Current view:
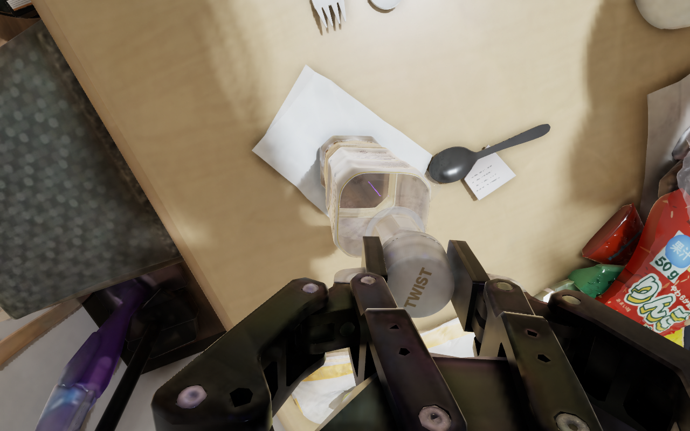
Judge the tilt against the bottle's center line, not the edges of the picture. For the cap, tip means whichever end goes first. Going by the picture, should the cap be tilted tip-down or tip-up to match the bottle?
tip-down

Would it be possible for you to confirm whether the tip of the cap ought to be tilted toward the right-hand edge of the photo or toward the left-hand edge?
It ought to be tilted toward the left-hand edge.
